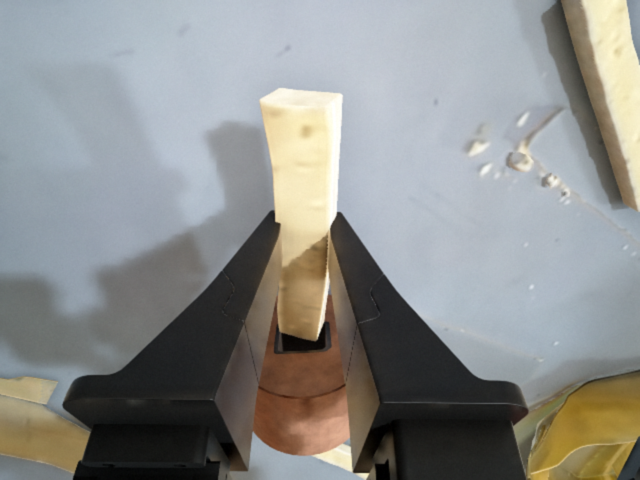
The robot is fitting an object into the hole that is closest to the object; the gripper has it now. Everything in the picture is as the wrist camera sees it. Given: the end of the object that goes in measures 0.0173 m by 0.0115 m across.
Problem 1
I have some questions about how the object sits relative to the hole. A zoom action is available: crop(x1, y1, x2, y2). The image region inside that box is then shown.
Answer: crop(200, 150, 450, 400)
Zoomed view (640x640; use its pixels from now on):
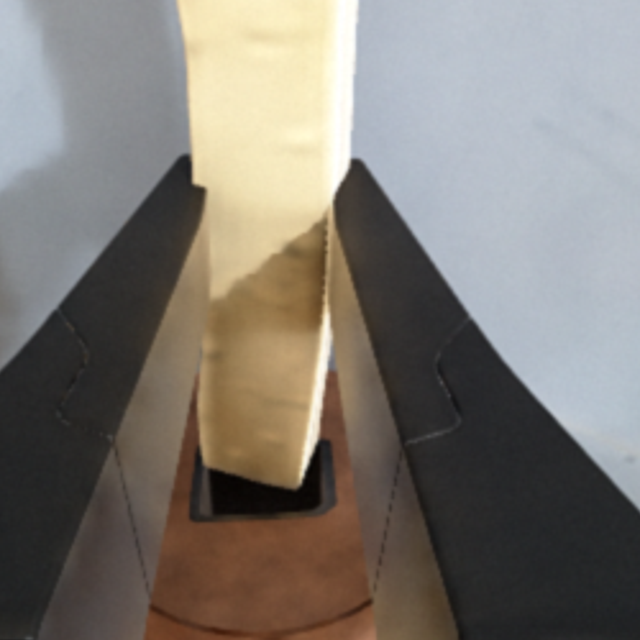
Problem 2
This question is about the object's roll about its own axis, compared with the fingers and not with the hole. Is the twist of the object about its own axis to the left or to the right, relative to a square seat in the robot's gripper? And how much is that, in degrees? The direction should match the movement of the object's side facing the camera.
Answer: left, 17°
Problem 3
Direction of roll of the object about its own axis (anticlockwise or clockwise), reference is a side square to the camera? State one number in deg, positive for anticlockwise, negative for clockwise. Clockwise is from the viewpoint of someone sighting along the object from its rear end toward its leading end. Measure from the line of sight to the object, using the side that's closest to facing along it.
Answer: -19
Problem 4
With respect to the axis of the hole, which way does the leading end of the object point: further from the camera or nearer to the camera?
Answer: further
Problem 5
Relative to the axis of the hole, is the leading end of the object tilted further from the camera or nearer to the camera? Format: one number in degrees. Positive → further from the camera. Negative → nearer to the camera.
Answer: 9
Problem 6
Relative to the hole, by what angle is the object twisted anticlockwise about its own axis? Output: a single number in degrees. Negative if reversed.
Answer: -20
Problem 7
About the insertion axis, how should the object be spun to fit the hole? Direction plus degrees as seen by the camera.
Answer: CCW 20°
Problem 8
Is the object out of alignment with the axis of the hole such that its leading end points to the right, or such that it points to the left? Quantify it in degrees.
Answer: left, 1°
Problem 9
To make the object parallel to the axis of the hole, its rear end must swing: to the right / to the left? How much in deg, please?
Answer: left, 1°
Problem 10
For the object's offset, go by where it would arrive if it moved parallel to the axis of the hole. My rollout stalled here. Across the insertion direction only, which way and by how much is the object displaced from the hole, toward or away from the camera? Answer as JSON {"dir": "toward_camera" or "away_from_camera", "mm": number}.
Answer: {"dir": "away_from_camera", "mm": 0.8}
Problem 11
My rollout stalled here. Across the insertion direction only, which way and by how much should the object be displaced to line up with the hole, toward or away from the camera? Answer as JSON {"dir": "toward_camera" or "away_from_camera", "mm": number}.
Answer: {"dir": "toward_camera", "mm": 0.8}
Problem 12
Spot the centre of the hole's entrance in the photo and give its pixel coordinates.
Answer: (262, 479)
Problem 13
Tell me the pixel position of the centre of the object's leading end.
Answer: (261, 453)
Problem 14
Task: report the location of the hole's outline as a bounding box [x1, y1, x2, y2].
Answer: [200, 444, 325, 515]
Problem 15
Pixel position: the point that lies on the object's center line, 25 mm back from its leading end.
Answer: (260, 354)
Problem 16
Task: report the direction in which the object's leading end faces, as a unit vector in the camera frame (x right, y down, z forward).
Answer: [-0.03, 0.71, 0.70]
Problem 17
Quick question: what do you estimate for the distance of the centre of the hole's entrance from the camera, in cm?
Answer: 18.4 cm
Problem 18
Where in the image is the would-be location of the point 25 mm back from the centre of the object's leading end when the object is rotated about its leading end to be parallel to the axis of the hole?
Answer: (255, 335)
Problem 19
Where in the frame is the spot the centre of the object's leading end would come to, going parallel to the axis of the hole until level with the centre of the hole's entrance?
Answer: (262, 475)
